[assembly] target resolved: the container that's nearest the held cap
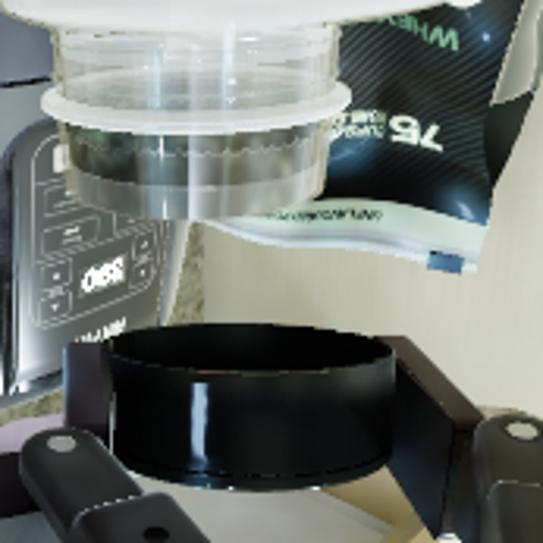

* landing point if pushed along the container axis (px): [246, 200]
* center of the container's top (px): [193, 181]
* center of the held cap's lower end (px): [242, 344]
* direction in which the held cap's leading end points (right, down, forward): [-0.01, -1.00, -0.09]
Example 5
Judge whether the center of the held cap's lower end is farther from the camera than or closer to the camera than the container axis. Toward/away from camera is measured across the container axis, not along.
closer
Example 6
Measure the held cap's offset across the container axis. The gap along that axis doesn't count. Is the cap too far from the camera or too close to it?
Too close to the camera, by 13 mm.
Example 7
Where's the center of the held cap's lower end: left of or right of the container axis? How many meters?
0.010 m right
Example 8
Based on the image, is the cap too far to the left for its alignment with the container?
No
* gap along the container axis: 0.028 m
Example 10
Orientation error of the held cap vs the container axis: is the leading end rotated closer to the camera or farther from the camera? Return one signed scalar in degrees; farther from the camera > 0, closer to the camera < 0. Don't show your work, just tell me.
17
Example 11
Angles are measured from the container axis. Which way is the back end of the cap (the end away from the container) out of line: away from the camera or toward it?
Toward it
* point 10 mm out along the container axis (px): [193, 230]
